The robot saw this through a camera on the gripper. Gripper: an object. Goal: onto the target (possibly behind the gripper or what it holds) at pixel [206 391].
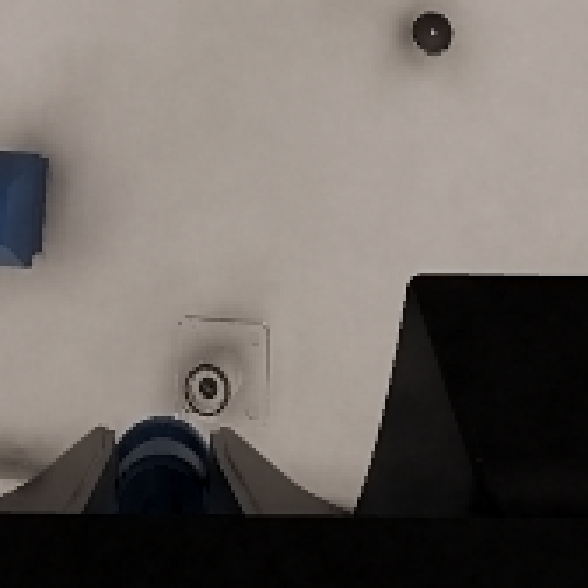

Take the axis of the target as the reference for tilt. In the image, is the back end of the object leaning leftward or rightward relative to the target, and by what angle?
Rightward, 12°
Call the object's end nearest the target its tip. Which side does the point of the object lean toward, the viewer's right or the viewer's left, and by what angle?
The viewer's left, 12°
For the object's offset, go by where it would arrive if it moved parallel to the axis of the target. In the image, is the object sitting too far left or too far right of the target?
Right
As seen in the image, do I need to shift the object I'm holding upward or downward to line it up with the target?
downward
